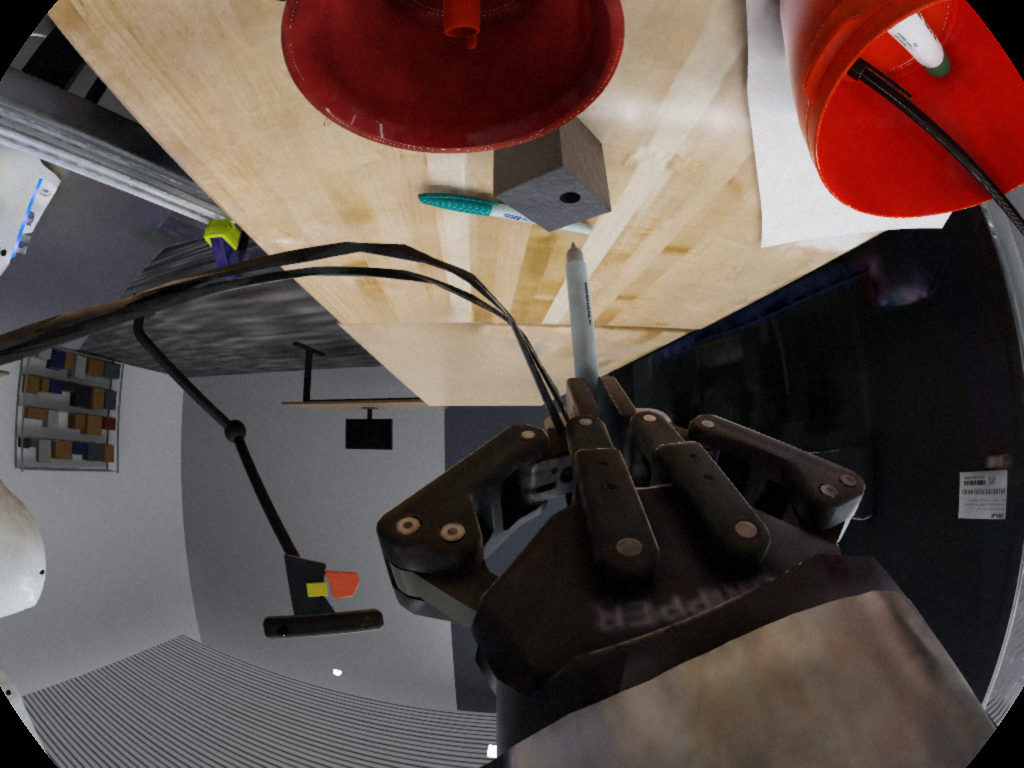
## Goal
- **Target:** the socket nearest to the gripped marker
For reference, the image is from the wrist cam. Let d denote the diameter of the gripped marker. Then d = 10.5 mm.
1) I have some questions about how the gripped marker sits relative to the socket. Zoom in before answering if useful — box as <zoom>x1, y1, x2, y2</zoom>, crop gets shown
<zoom>490, 150, 680, 340</zoom>
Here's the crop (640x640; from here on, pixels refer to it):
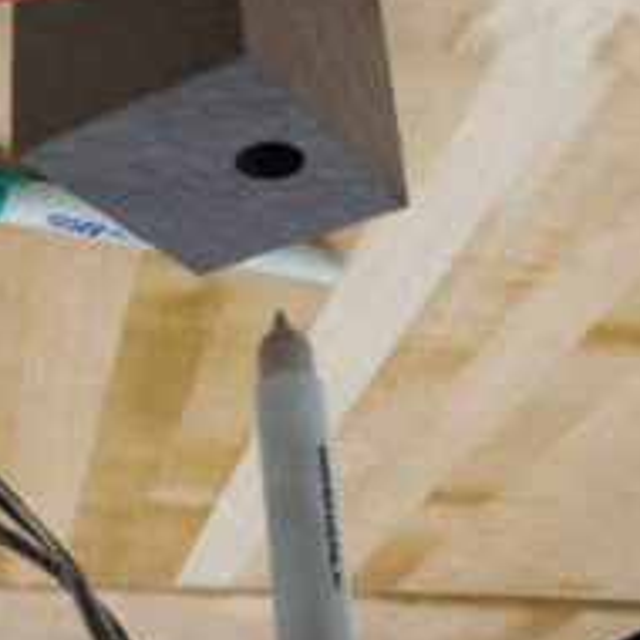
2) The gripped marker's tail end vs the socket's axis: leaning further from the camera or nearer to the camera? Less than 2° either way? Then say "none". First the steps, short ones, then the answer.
If it were straight, the gripped marker would be seen about 63° from end-on
It's seen about 53° from end-on
Its tail end leans 63 - 53 = 10° nearer to the camera, so its leading end points further from the camera
Answer: Nearer
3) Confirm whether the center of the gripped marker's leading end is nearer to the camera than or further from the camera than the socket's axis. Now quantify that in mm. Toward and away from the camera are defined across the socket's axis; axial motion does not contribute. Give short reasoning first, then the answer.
Leading end at (279, 311), socket at (269, 161)
Gap along the axis ≈ 27.1 mm
Pushed straight in, it lands at (267, 162)
Its miss has a component of 0.7 px further from the camera
Scale that way ≈ 3.42 px/mm
Offset = 0.7 / 3.42 = 0.2 mm
Answer: 0.2 mm further
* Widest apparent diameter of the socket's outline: 71 px
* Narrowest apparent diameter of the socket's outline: 38 px
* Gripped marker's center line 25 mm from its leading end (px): (296, 451)
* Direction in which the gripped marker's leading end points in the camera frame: [-0.02, -0.95, 0.31]
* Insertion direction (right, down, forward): [-0.01, -0.99, 0.14]
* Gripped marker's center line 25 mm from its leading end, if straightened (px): (290, 465)
